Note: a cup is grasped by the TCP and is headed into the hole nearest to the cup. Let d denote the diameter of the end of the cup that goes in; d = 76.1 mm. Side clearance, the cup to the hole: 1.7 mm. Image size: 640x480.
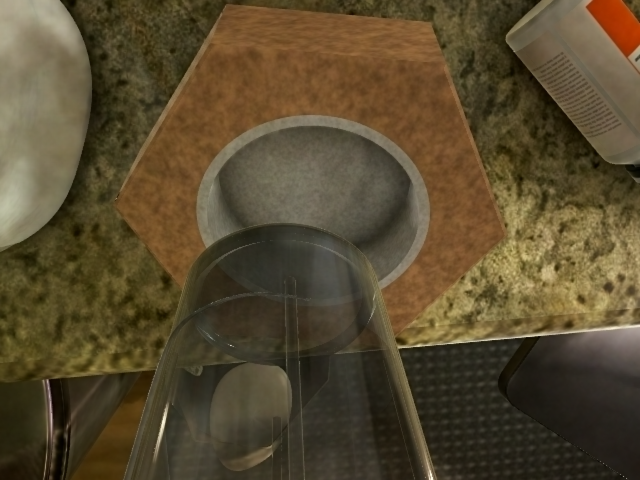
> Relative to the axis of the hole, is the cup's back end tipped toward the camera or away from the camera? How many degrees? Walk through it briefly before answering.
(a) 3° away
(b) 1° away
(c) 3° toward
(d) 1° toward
If it were straight, the cup would be seen about 42° from end-on
It's seen about 45° from end-on
Its back end leans 45 - 42 = 3° away from the camera, so its leading end points toward the camera
Answer: a

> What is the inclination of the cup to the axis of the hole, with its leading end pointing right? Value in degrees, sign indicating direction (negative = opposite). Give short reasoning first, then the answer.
Leading end at (282, 293)
50 mm back along its center line: (283, 407)
If it were straight, that would be at (272, 401)
The difference has a component of 11.4 px right
At about 3.22 px/mm, that's 11.4 / 3.22 = 3.5 mm
Its back end leans asin(3.5 / 50) = 4° that way, so its leading end points left
Answer: -4

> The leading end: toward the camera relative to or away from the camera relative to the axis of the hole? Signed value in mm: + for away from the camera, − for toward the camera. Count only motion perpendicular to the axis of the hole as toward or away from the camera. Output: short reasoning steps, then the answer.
Leading end at (282, 293), hole at (313, 221)
Gap along the axis ≈ 18.0 mm
Pushed straight in, it lands at (284, 262)
Its miss has a component of 42.8 px away from the camera
Scale that way ≈ 2.05 px/mm
Offset = 42.8 / 2.05 = 20.9 mm
Answer: +20.9
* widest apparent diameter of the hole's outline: 212 px
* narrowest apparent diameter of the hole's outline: 173 px
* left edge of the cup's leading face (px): (186, 291)
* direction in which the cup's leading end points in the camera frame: [-0.05, -0.65, 0.76]
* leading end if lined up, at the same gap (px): (311, 251)
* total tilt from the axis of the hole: 5°
